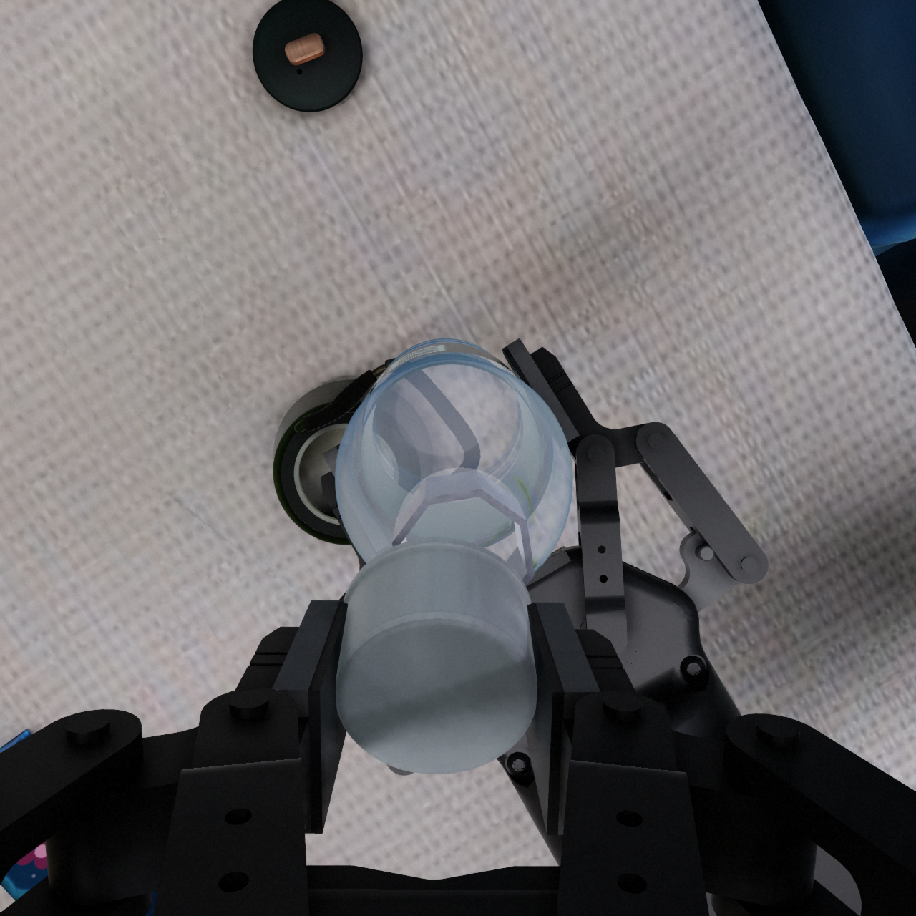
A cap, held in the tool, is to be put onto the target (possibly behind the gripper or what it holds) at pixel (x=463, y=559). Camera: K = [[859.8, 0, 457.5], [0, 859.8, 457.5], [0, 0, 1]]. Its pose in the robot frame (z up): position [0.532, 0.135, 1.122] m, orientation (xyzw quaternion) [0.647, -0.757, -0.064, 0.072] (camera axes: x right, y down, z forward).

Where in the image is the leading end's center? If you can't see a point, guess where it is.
[437, 619]
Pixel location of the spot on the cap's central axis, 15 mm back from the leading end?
[436, 674]
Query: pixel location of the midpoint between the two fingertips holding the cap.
[437, 666]
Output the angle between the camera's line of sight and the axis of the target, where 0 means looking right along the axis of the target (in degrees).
18
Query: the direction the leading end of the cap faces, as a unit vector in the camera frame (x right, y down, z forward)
[-0.01, -0.43, 0.90]
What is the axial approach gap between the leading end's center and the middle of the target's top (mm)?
7.5
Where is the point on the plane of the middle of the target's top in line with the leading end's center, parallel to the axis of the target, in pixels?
[437, 604]
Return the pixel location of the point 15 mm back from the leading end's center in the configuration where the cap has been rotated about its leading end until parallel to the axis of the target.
[437, 653]
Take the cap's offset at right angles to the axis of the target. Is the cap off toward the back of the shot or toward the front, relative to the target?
Toward the back
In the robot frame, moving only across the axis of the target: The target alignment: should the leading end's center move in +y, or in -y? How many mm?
6.2 mm -y
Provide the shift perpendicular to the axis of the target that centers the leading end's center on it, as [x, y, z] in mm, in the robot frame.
[7.9, -6.2, 0.0]
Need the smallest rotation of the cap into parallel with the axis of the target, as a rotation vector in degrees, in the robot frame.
[3, 14, 0]
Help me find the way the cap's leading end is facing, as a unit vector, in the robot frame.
[0.24, -0.05, -0.97]
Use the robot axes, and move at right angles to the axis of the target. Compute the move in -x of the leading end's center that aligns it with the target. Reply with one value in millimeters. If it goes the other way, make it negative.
-7.9
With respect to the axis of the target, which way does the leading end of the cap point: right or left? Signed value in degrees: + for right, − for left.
1
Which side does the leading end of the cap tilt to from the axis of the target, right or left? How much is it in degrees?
1° right
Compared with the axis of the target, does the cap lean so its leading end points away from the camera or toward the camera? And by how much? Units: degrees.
14° toward
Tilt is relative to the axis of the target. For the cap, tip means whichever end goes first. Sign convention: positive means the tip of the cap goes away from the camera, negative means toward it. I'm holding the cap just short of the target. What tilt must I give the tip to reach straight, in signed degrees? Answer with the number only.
14
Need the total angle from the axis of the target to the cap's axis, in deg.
14
